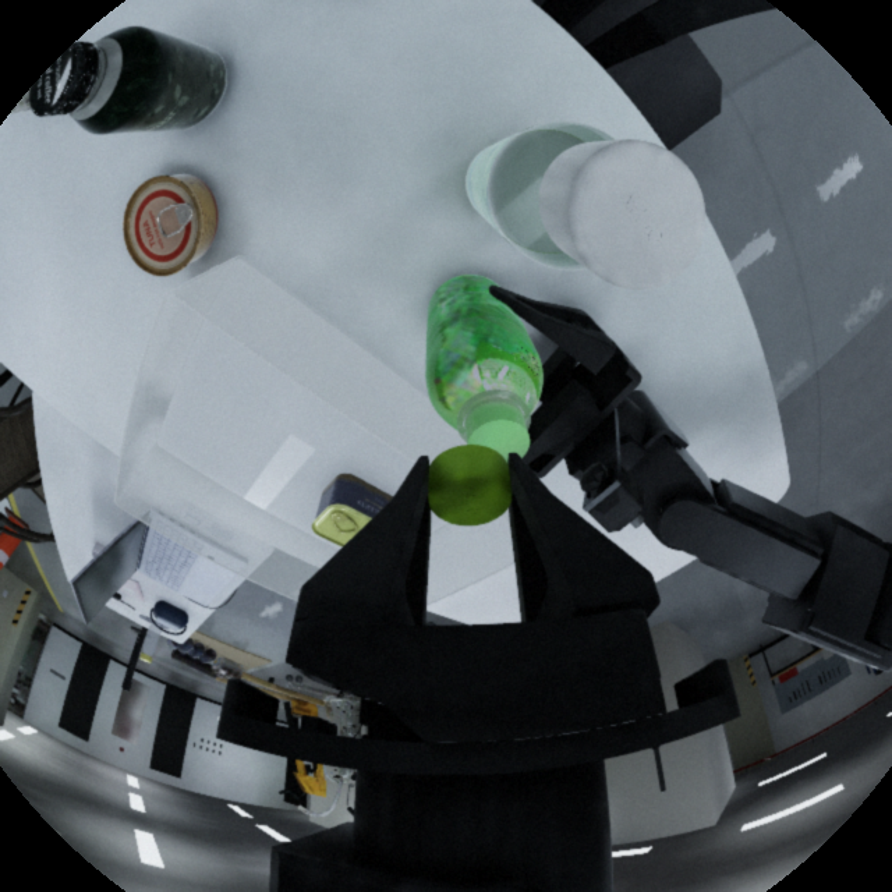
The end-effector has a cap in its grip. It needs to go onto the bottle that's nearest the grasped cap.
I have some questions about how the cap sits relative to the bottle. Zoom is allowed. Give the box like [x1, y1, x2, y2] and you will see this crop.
[360, 350, 590, 580]
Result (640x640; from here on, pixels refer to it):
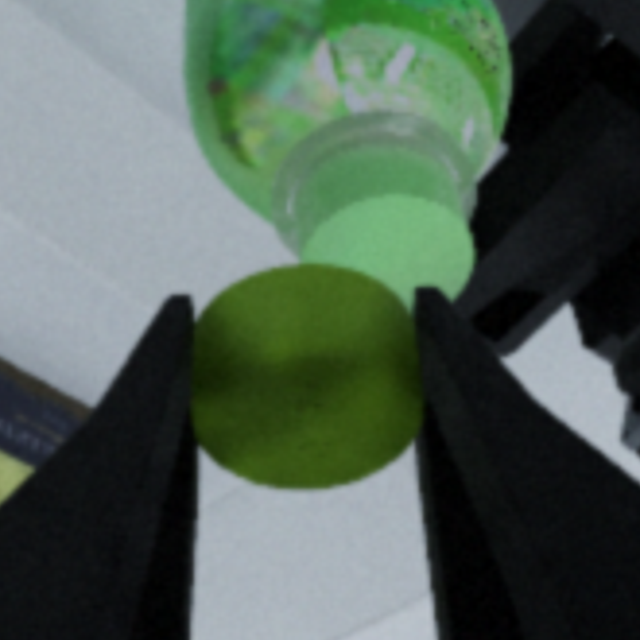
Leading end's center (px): (303, 347)
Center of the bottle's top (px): (388, 266)
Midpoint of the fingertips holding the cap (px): (303, 325)
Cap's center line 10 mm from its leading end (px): (307, 404)
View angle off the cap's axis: 46.8 degrees
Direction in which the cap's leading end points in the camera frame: [-0.01, -0.67, 0.74]
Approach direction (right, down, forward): [-0.02, -0.66, 0.75]
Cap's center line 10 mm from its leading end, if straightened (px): (309, 403)
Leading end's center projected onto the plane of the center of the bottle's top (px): (296, 271)
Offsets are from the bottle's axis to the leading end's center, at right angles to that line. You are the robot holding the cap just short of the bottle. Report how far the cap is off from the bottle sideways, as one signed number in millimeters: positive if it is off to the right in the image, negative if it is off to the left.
-13.3 mm
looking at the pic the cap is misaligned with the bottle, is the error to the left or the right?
to the left
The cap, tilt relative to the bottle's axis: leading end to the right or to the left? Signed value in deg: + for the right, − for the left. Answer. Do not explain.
1.0
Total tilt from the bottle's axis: 1.5 degrees
